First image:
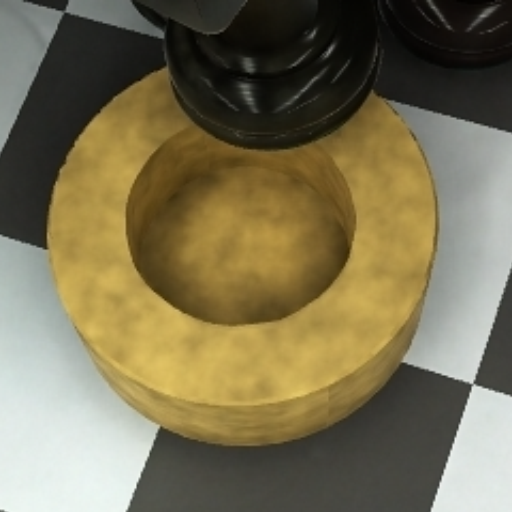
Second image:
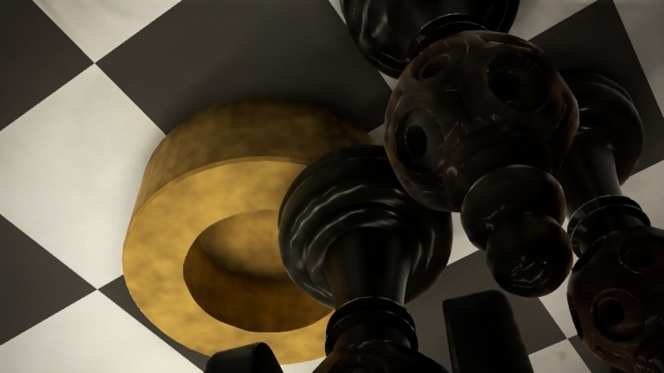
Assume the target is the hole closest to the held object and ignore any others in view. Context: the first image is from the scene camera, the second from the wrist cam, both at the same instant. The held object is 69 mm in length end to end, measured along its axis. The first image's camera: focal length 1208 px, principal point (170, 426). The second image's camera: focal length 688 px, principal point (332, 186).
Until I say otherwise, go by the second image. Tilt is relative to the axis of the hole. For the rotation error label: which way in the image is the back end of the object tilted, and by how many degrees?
Left, 2.5°

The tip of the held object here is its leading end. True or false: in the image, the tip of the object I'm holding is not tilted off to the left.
True

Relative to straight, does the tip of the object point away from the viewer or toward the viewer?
away

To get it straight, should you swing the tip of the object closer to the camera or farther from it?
closer

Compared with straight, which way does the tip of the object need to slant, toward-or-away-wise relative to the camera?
Toward the camera

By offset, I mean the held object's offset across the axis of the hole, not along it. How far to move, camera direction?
14.4 mm away from the camera.

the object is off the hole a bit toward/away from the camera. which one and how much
toward, 14.4 mm

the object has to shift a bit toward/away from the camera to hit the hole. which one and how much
away, 14.4 mm

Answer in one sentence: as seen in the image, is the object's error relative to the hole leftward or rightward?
Its error is rightward.

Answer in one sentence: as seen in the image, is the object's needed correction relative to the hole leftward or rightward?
Its needed correction is leftward.
